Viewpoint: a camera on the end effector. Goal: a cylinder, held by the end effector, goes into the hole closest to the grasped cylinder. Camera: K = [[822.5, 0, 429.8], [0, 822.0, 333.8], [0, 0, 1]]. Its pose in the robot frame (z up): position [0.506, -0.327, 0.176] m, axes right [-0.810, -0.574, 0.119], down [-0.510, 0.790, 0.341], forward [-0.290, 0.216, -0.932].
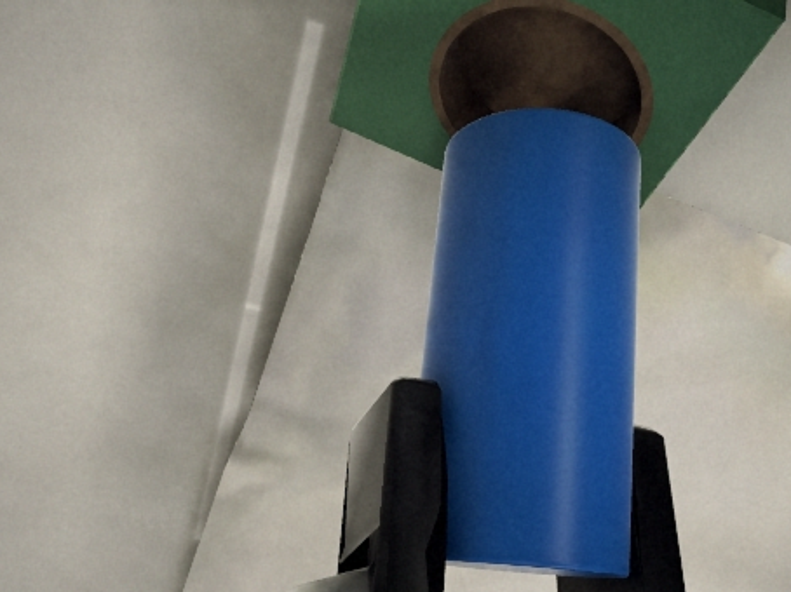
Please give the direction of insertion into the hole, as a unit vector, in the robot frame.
[0.00, -0.65, -0.76]
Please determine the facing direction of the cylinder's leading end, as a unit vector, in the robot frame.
[0.32, -0.74, -0.59]
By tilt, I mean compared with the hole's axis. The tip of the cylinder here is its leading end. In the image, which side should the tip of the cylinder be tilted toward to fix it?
Right
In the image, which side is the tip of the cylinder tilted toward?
Left
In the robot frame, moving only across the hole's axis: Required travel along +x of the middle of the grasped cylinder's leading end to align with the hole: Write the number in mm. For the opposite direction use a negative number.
3.1
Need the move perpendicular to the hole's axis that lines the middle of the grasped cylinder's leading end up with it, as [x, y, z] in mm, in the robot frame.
[3.1, 1.5, -1.3]
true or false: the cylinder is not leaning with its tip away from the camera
true
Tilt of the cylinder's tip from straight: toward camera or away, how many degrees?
Toward, 17°
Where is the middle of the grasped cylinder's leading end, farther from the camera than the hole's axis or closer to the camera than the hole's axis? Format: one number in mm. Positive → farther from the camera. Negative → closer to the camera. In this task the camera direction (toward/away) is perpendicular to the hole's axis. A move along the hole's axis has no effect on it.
-0.6
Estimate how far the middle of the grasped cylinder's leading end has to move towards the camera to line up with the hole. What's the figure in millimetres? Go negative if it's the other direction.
-0.6
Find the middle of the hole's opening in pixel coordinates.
(537, 99)
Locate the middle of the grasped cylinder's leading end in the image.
(541, 161)
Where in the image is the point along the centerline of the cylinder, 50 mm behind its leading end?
(520, 488)
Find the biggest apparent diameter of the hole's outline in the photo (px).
205 px
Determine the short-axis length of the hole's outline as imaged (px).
167 px
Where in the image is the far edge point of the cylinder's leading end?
(519, 204)
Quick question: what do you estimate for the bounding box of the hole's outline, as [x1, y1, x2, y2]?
[439, 6, 641, 177]
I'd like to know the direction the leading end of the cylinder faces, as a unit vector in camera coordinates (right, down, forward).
[0.10, -0.95, 0.30]
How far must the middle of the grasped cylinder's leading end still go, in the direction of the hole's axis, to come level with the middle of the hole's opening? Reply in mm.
14.4 mm
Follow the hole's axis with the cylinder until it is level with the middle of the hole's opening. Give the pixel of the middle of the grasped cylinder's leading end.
(559, 103)
